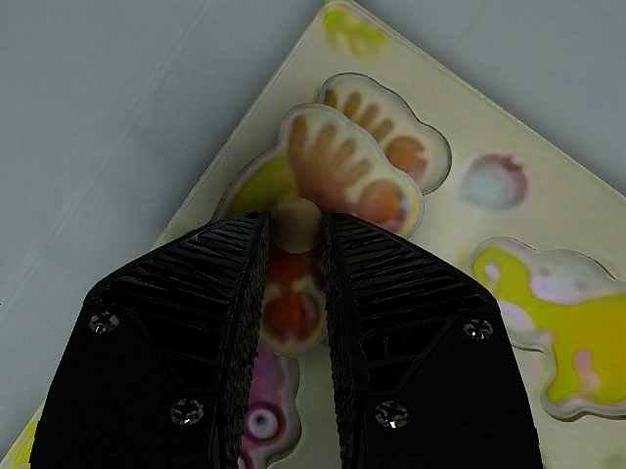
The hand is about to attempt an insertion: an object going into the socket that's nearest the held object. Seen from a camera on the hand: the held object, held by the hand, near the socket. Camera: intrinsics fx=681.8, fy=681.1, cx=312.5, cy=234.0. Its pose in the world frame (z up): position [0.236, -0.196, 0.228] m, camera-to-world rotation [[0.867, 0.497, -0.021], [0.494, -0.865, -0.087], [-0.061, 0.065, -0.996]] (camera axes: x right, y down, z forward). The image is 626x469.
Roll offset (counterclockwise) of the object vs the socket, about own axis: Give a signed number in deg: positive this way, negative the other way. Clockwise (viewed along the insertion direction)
-3
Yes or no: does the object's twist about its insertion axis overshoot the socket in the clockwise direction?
Yes
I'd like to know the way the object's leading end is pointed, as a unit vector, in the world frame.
[-0.08, -0.03, -1.00]
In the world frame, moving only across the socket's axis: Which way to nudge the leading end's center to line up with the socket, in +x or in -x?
+x
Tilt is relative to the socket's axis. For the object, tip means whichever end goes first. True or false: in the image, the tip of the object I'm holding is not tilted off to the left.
False
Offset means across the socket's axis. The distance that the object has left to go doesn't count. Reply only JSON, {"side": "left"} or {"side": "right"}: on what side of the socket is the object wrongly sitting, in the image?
{"side": "left"}
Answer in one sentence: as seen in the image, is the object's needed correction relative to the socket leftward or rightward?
Its needed correction is rightward.
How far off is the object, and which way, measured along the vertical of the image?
11.4 mm toward the bottom
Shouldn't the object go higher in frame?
Yes
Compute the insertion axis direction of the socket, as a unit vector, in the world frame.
[0.00, 0.00, -1.00]
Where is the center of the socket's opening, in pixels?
(343, 186)
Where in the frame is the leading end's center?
(300, 231)
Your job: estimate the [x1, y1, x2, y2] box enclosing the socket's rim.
[238, 72, 450, 294]
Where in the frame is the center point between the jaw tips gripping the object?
(296, 226)
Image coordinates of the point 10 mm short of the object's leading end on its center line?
(301, 234)
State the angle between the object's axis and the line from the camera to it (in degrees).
4°
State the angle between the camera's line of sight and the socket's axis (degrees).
1°
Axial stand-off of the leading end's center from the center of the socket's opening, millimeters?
Unclear when looking along the axis: probably 8 to 28 mm. A side view would help.
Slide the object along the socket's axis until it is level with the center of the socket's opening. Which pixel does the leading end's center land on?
(307, 225)
